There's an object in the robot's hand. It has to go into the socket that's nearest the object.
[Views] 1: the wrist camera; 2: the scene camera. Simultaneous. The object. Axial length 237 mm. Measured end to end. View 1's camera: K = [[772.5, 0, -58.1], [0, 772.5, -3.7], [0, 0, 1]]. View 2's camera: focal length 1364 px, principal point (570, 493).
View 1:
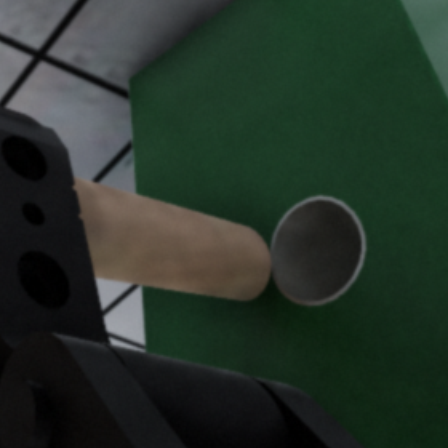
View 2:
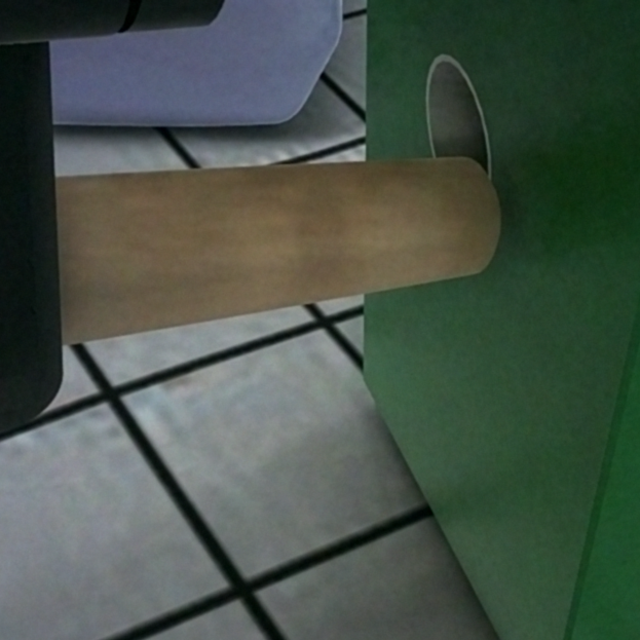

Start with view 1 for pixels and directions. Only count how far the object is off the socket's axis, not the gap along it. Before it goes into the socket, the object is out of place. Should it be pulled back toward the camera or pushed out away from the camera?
Pulled back

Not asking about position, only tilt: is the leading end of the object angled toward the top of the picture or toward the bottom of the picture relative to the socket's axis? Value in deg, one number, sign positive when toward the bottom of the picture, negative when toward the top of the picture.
-12

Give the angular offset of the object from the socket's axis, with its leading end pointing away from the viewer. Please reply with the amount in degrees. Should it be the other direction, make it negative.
5

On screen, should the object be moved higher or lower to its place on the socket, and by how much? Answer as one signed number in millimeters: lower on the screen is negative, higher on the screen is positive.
+8 mm

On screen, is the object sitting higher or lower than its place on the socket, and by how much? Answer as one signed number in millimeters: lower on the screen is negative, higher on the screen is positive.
-8 mm
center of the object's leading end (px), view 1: (246, 263)
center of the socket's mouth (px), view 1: (314, 248)
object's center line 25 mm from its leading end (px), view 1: (132, 237)
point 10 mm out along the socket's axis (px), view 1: (271, 223)
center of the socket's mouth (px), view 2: (457, 140)
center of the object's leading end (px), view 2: (475, 215)
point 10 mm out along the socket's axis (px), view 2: (372, 157)
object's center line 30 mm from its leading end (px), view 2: (209, 246)
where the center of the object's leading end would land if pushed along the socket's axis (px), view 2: (499, 210)
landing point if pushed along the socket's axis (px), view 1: (258, 269)
